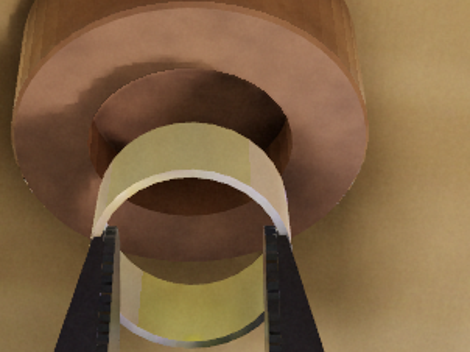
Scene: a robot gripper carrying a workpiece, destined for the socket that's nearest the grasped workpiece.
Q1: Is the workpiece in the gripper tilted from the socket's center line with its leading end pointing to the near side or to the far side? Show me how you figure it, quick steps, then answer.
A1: Leading end at (192, 209)
10 mm back along its center line: (190, 257)
If it were straight, that would be at (192, 284)
The difference has a component of 22.4 px to the near side
At about 6.77 px/mm, that's 22.4 / 6.77 = 3.3 mm
Its back end leans asin(3.3 / 10) = 19° that way, so its leading end points to the far side
Answer: Far side

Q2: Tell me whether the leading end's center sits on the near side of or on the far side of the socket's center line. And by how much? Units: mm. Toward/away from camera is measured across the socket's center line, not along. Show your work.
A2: Leading end at (192, 209), socket at (190, 145)
Gap along the axis ≈ 9.9 mm
Pushed straight in, it lands at (191, 142)
Its miss has a component of 3.0 px to the near side
Scale that way ≈ 6.63 px/mm
Offset = 3.0 / 6.63 = 0.5 mm
Answer: 0.5 mm to the near side

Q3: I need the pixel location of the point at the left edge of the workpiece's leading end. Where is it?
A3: (97, 209)

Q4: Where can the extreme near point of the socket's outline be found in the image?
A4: (189, 68)

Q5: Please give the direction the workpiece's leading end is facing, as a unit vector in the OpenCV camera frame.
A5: [0.01, -0.39, 0.92]

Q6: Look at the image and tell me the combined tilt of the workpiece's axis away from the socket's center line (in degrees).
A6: 19
